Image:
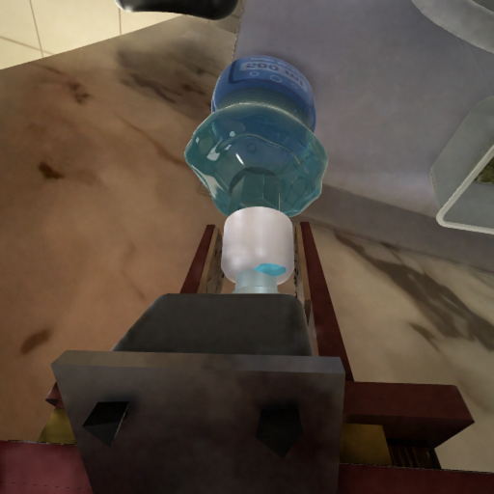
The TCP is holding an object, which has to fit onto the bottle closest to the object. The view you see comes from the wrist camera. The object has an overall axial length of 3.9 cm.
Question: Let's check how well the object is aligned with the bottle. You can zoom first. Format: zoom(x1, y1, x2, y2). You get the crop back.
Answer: zoom(220, 180, 390, 350)
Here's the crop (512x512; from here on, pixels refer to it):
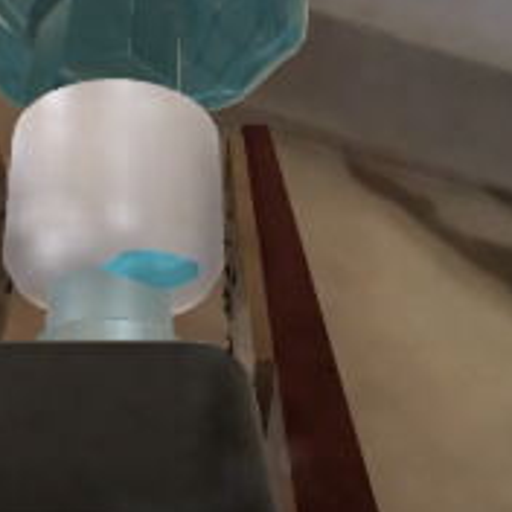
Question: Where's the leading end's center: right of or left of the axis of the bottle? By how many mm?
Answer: Right, 2 mm
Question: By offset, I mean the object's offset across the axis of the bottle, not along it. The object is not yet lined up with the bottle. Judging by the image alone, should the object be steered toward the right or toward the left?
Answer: Toward the left
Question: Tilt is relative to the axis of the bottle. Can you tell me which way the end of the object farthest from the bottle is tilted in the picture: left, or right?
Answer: Right
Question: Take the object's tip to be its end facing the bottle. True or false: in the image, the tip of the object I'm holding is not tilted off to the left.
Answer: False
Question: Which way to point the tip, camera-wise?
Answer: Away from the camera.
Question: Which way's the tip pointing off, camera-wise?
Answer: Toward the camera.
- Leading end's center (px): x=115, y=146
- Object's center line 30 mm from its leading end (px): x=111, y=331
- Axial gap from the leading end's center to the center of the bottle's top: 7 mm
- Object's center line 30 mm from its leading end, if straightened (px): x=103, y=303
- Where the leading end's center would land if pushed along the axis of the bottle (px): x=117, y=115
